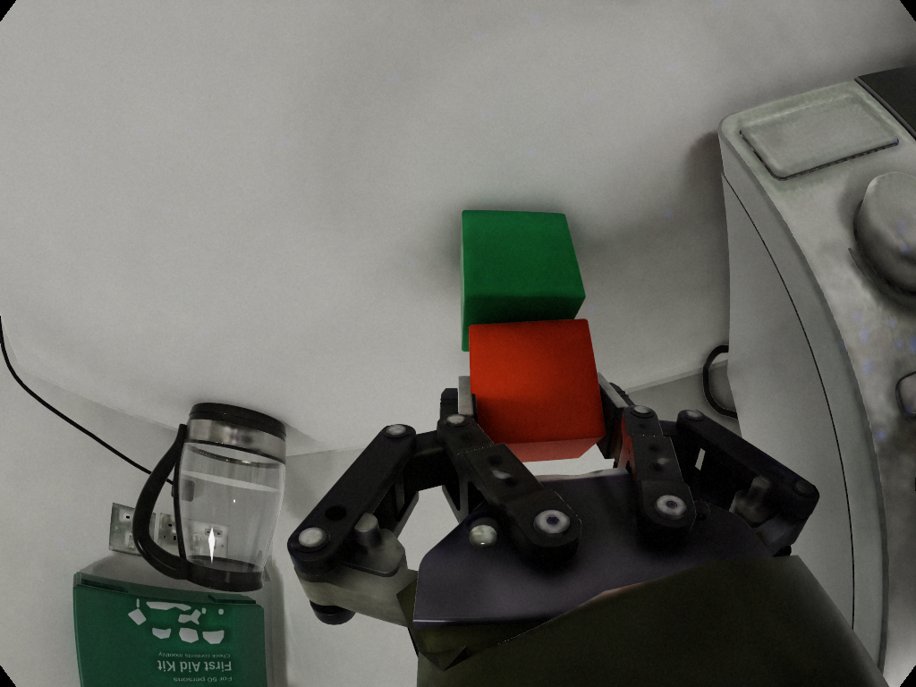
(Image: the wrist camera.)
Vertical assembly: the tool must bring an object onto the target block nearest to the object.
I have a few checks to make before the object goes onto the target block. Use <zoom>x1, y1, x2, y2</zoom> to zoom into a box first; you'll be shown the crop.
<zoom>400, 250, 650, 500</zoom>
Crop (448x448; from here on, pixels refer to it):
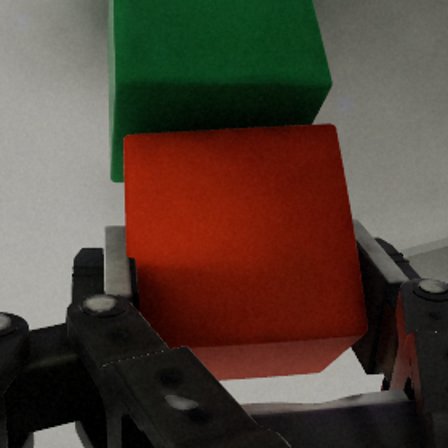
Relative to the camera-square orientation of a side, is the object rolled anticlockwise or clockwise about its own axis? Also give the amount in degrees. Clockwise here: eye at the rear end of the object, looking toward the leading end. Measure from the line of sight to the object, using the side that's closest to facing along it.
Clockwise, 6°
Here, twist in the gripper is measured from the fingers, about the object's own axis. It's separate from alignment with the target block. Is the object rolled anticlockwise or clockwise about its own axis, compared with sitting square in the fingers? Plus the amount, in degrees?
Anticlockwise, 5°
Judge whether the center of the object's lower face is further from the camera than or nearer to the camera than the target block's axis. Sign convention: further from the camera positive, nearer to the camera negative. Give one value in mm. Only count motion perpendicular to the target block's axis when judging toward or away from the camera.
+10.3
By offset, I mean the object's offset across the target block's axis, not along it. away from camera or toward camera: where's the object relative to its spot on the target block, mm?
away from camera, 10.3 mm
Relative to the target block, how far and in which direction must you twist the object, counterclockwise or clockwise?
Twist it 7° clockwise.
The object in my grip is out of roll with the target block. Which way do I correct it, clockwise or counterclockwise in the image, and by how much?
Clockwise, by 7°.
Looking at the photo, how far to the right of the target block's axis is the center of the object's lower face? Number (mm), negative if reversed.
+2.5
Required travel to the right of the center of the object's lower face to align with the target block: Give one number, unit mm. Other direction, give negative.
-2.5
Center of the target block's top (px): (211, 139)
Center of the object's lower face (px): (225, 173)
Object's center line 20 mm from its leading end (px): (231, 246)
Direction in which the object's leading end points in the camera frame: [-0.01, -0.89, 0.45]
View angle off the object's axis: 64°
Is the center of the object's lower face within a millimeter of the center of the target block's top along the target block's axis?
No
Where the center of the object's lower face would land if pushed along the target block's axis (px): (223, 158)
